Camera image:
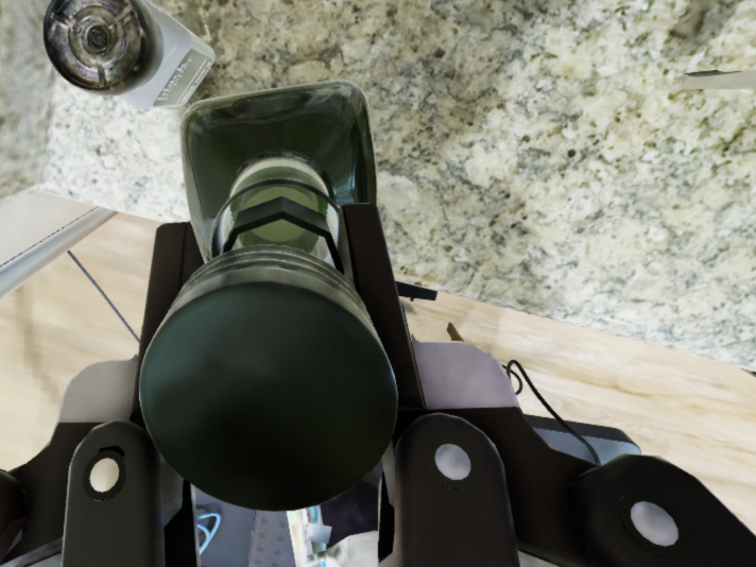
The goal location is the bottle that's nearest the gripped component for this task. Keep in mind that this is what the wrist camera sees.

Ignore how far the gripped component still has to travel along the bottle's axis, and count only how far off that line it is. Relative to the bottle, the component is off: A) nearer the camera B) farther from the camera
B
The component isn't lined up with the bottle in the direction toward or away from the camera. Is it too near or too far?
Too far
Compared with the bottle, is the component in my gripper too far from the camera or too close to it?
It's too far from the camera.
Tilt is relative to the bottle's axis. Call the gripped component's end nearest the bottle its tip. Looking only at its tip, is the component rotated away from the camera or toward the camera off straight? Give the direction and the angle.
Away from the camera, 3°
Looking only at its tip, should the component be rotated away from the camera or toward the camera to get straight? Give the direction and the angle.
Toward the camera, 3°
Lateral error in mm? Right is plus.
-2 mm
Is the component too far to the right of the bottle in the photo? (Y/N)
N
